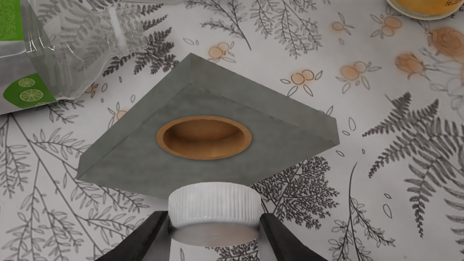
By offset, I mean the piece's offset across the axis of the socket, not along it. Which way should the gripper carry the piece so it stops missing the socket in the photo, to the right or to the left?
It should carry it to the left.
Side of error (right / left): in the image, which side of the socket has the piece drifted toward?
Right
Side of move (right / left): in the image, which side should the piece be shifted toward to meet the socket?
Left
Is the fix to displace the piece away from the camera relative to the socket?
Yes
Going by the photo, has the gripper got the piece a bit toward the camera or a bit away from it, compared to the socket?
A bit toward the camera, 8 mm.
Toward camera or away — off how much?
8 mm toward the camera.
